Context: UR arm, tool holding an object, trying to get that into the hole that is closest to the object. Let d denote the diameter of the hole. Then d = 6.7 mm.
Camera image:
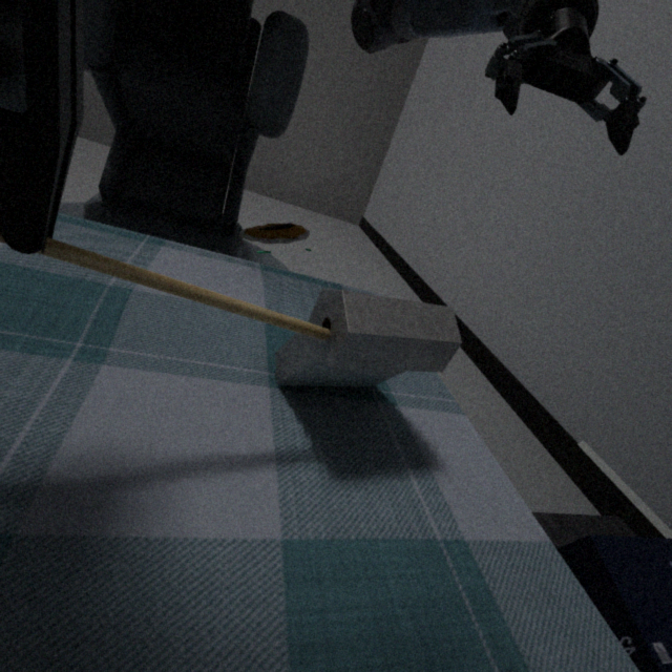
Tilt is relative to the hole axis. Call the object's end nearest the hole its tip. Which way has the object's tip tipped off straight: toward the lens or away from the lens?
Away from the lens, by 3°.
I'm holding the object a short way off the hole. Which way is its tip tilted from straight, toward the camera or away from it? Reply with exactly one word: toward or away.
away
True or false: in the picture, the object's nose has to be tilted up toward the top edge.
True
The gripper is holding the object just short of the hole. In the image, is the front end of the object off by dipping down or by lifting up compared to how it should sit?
down
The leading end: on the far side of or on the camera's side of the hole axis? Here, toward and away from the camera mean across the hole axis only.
camera's side
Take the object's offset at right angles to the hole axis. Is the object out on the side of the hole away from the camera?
No
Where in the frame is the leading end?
(327, 335)
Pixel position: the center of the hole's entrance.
(326, 326)
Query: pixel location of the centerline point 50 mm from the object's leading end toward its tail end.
(204, 296)
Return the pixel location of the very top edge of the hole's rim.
(327, 318)
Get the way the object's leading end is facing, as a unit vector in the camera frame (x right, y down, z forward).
[0.81, 0.26, 0.53]
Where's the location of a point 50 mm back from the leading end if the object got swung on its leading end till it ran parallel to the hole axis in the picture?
(198, 324)
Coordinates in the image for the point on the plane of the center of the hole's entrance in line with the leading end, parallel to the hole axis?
(328, 335)
